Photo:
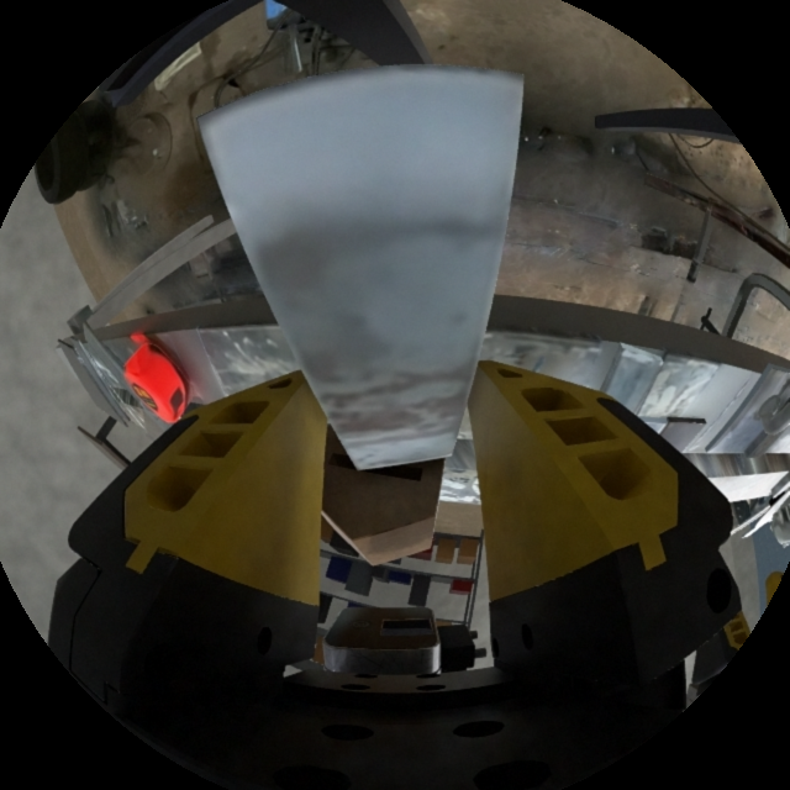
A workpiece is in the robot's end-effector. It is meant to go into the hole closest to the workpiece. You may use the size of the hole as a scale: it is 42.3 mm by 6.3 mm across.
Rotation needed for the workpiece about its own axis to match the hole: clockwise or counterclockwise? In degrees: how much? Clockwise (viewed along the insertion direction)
Clockwise, 20°
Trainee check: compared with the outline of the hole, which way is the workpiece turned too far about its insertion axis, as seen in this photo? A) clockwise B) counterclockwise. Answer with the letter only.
B
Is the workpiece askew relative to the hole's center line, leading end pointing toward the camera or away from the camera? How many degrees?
Away, 10°
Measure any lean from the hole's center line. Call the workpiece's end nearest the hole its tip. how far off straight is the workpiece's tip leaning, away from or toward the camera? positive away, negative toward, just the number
+10°
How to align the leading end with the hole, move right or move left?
Left
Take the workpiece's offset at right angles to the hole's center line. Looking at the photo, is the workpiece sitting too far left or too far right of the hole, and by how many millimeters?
Too far right, 13 mm
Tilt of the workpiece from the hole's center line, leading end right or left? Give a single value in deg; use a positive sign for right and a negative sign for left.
1
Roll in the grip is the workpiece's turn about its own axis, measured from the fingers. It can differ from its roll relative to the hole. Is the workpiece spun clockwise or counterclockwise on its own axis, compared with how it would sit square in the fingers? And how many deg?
Counterclockwise, 7°
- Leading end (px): (404, 458)
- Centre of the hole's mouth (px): (374, 466)
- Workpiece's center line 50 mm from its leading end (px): (396, 394)
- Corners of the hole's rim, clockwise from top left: (332, 452), (423, 468), (420, 481), (328, 464)
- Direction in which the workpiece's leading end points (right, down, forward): [0.07, 0.54, 0.84]
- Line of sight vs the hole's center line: 30°
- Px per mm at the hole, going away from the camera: 2.0
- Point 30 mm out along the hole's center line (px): (363, 426)
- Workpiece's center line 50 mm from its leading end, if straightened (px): (395, 372)
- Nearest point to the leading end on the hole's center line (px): (372, 461)
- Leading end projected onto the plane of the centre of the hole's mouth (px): (404, 464)
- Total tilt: 10°
